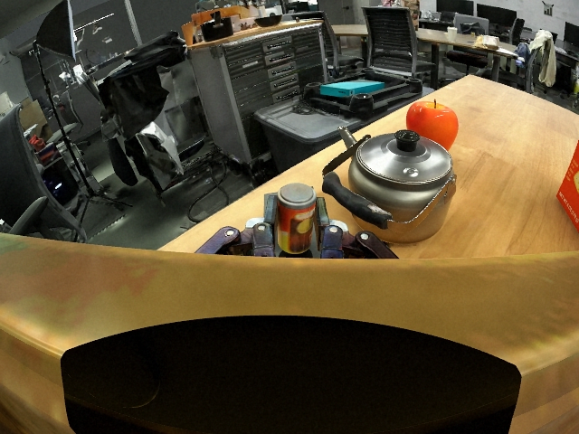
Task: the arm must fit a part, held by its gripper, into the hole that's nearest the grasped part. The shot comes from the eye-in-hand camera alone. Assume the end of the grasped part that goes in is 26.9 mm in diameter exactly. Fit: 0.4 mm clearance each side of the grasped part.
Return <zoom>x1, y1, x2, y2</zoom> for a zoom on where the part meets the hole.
<zoom>230, 150, 370, 290</zoom>
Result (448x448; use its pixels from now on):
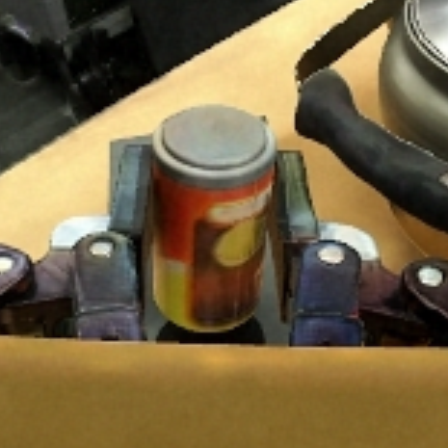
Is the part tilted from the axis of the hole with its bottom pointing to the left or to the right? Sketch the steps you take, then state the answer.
Bottom at (207, 295)
50 mm back along its center line: (214, 135)
If it were straight, that would be at (175, 139)
The difference has a component of 39.8 px to the right
At about 4.62 px/mm, that's 39.8 / 4.62 = 8.6 mm
Its top leans asin(8.6 / 50) = 10° that way, so its bottom points to the left
=> left
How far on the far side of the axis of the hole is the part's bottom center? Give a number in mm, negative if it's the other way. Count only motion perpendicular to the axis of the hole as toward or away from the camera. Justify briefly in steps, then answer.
Bottom at (207, 295), hole at (209, 344)
Gap along the axis ≈ 3.7 mm
Pushed straight in, it lands at (209, 304)
Its miss has a component of 38.5 px further from the camera
Scale that way ≈ 2.98 px/mm
Offset = 38.5 / 2.98 = 12.9 mm
=> 12.9
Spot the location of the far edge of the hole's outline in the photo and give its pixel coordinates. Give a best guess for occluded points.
(200, 303)
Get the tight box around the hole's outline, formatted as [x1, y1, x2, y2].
[153, 302, 264, 389]
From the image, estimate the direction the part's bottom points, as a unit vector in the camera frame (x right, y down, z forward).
[-0.02, 0.75, 0.66]
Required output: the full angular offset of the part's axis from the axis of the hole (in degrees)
10 degrees
